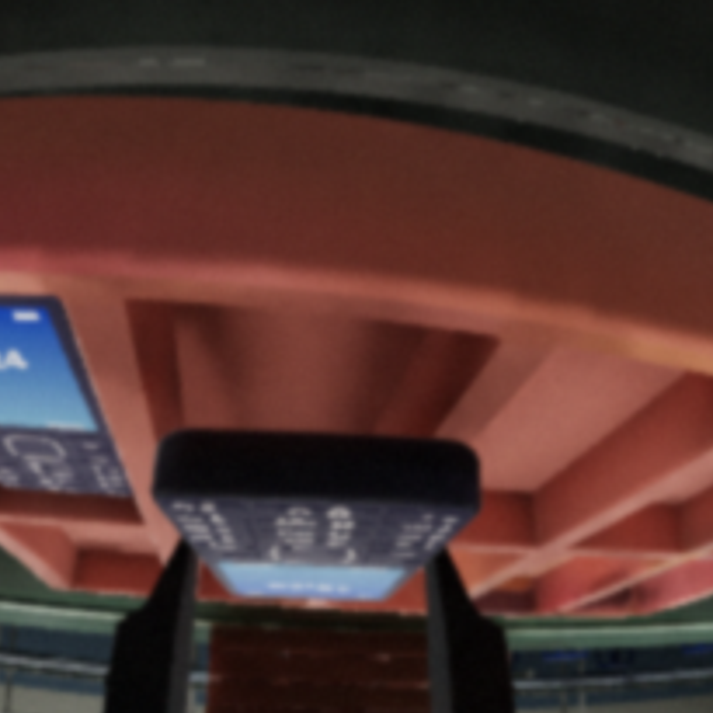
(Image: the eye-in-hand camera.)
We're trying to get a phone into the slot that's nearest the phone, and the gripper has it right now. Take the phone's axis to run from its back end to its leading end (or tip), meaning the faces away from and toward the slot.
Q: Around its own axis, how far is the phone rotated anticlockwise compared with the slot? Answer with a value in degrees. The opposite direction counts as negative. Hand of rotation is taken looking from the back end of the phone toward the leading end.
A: 6
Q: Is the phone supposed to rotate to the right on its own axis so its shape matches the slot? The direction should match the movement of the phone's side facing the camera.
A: Yes
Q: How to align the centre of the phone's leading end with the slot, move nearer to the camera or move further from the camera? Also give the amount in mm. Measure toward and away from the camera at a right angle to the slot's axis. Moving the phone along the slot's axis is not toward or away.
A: Unclear from this view: somewhere between 6.0 mm nearer and 5.0 mm further. I'd look again from closer, or from another side.
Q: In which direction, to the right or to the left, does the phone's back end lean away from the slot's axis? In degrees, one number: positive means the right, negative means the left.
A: 0
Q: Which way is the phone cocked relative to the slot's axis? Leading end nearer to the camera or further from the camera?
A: Nearer
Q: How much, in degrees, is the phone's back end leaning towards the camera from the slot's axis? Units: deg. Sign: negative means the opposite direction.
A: -3
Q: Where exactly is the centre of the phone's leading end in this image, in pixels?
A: (313, 519)
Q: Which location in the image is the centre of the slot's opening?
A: (282, 464)
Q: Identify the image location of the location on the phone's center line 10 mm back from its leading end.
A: (311, 557)
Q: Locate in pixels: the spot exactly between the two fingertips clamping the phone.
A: (313, 521)
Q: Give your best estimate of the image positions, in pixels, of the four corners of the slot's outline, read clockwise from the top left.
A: (124, 297), (504, 336), (354, 539), (177, 526)
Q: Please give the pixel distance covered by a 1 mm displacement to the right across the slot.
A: 3.8
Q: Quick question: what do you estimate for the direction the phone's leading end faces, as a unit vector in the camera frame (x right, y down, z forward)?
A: [0.03, -0.95, 0.30]
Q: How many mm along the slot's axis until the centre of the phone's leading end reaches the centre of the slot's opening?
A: 13.7 mm
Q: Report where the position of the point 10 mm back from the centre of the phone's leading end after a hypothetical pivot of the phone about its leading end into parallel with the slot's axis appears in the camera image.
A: (311, 556)
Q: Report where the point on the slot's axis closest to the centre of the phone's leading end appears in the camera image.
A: (280, 515)
